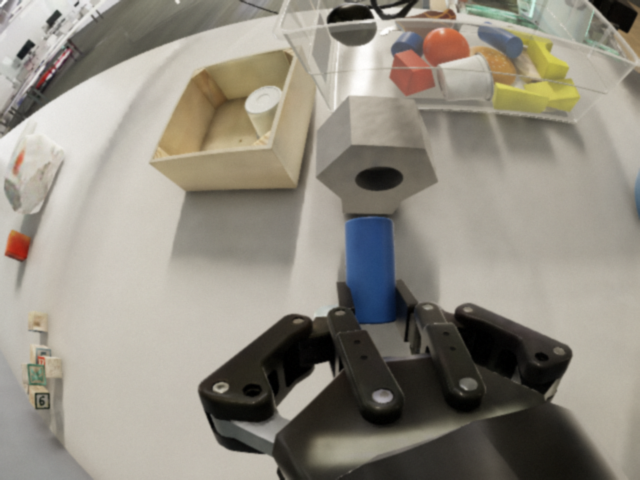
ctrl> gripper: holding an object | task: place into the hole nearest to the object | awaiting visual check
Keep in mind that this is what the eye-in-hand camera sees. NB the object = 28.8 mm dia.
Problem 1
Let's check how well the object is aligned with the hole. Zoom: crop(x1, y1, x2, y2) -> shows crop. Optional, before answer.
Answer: crop(270, 160, 480, 370)
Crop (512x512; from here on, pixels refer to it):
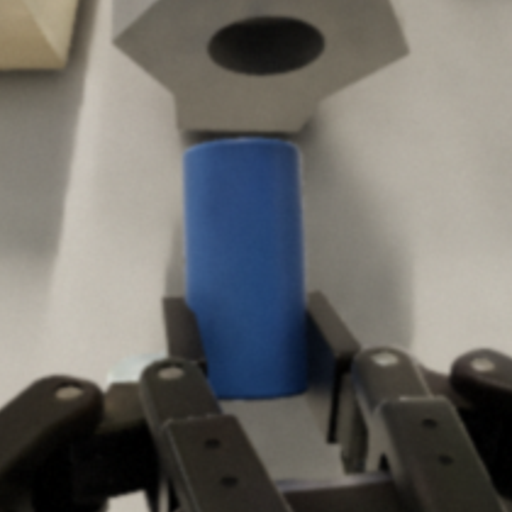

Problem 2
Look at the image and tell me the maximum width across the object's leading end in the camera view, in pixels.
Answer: 119 px

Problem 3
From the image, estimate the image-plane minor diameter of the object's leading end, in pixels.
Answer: 26 px

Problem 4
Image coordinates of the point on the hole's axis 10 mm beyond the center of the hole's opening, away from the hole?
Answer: (268, 82)

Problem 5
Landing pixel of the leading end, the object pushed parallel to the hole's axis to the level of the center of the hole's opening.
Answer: (235, 45)

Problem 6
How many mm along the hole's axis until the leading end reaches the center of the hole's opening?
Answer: 29 mm

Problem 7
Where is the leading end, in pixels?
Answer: (241, 151)

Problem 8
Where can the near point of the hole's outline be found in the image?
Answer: (265, 16)

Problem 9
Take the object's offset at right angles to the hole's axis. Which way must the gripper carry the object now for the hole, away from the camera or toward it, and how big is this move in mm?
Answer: Away from the camera, 2 mm.

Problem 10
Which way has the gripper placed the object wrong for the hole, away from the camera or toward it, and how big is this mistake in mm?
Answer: Toward the camera, 2 mm.

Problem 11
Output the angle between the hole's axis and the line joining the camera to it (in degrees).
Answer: 60°

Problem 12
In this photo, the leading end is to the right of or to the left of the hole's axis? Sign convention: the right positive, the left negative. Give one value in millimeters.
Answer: -8

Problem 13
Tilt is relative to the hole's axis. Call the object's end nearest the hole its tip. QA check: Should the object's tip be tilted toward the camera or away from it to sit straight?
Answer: The tip should be tilted 9° away from the camera.

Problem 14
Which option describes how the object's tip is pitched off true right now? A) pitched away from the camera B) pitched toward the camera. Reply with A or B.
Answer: B

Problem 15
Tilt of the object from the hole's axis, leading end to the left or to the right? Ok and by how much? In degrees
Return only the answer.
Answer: 0°

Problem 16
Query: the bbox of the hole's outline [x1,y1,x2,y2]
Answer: [207, 16, 324, 75]

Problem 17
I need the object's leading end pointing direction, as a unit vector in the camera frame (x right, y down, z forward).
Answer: [-0.01, -0.99, 0.16]

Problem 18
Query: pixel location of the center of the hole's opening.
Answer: (266, 47)
